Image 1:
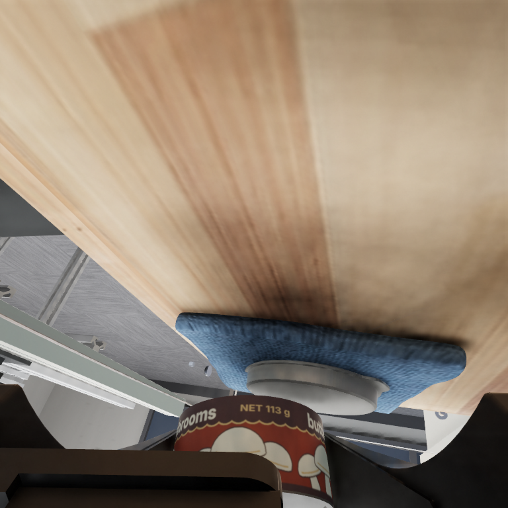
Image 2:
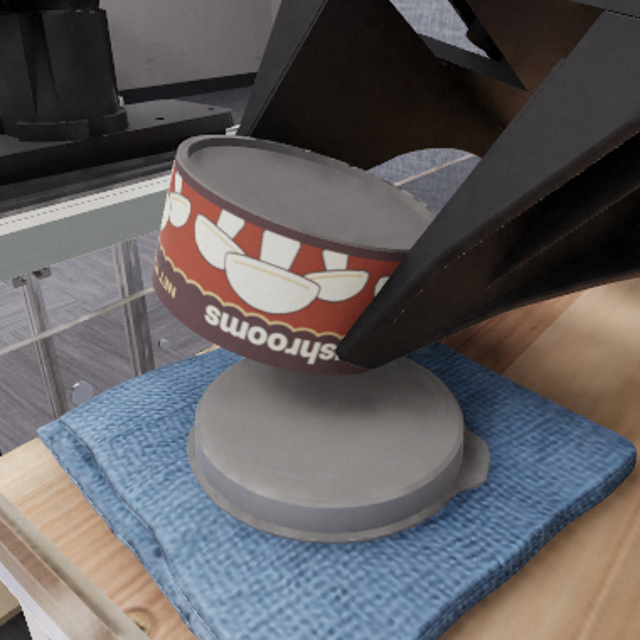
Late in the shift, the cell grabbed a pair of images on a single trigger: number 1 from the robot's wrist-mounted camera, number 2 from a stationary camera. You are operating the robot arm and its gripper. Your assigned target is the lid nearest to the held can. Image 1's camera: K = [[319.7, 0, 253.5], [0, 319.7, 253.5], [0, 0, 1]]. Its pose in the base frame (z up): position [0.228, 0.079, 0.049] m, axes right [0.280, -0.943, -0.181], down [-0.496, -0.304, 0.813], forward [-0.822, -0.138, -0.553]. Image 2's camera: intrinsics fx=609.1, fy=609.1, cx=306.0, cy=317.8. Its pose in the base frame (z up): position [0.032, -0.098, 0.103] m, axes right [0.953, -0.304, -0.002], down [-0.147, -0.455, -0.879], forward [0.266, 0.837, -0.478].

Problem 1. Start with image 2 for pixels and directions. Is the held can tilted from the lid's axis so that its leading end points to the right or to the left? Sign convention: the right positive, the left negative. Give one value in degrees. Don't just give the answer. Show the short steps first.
Leading end at [281, 297]
30 mm back along its center line: [316, 187]
If it were straight, that would be at [278, 181]
The difference has a component of 38.0 px to the right
At about 4.31 px/mm, that's 38.0 / 4.31 = 8.8 mm
Its tail end leans asin(8.8 / 30) = 17° that way, so its leading end points to the left
Final answer: -17
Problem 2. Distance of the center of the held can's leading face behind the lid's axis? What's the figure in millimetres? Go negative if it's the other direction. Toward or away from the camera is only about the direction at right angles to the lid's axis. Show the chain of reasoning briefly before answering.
Image 2: leading end at [281, 297], lid at [328, 406]
Image 1: leading end at [250, 427], lid at [308, 400]
Let g be the gap along the axis, d the offset away from image 2's camera, and s the offset to the right in image 2
s ≈ -11.4 mm
In image 2 it looks 27.1 mm out along the axis: 0.8 g + 0.6 d + 0.03 s = 27.1
In image 1 it looks 15.4 mm out along the axis: 0.98 g - 0.12 d - 0.14 s = 15.4
Solving: g = 16.9 mm, d = 23.2 mm
Final answer: 23.2
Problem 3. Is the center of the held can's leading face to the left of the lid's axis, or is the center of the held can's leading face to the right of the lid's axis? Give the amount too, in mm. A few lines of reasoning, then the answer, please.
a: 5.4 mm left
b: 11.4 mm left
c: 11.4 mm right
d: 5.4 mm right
Leading end at [281, 297], lid at [328, 406]
Gap along the axis ≈ 17.0 mm
Pushed straight on, it lands at [282, 354]
Its miss has a component of 45.4 px to the left
Scale that way ≈ 3.97 px/mm
Offset = 45.4 / 3.97 = 11.4 mm
Final answer: b
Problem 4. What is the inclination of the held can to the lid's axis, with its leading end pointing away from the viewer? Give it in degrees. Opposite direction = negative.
0
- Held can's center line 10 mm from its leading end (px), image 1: [250, 451]
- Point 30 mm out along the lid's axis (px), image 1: [302, 473]
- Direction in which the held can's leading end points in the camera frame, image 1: [0.01, -0.66, 0.75]
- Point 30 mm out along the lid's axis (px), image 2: [330, 291]
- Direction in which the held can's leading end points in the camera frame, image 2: [-0.29, 0.84, 0.45]
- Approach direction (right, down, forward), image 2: [0.00, 0.88, 0.48]
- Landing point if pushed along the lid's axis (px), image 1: [257, 388]
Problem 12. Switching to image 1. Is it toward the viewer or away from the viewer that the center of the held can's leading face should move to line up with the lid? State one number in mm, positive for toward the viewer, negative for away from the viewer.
-4.7
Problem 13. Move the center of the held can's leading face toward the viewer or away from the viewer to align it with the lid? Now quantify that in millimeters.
4.7 mm away
